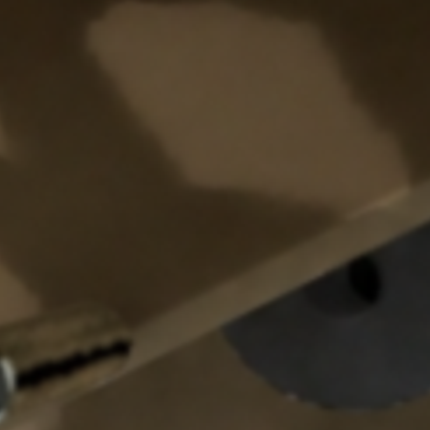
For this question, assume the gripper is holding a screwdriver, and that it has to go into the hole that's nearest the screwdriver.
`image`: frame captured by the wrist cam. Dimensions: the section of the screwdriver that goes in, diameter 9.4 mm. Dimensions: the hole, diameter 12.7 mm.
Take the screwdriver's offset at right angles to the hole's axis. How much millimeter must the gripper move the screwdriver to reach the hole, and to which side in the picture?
1.3 mm to the right

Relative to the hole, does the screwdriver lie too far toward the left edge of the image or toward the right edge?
It lies too far toward the left edge.

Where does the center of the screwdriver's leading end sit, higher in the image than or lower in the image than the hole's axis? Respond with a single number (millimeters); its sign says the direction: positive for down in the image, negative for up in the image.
0.7

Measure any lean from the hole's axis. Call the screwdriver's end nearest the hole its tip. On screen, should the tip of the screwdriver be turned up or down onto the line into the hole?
down

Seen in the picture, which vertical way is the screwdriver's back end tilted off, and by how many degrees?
Down, 2°
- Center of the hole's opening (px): [339, 281]
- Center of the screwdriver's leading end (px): [125, 329]
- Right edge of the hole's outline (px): [380, 283]
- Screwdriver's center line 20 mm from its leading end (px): [64, 349]
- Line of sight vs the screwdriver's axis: 21 degrees

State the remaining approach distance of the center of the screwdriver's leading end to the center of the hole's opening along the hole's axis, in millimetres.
Hard to tell when looking along the axis: about 75 to 106 mm. A side view would help.
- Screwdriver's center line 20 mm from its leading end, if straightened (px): [60, 343]
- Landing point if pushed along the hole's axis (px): [331, 285]
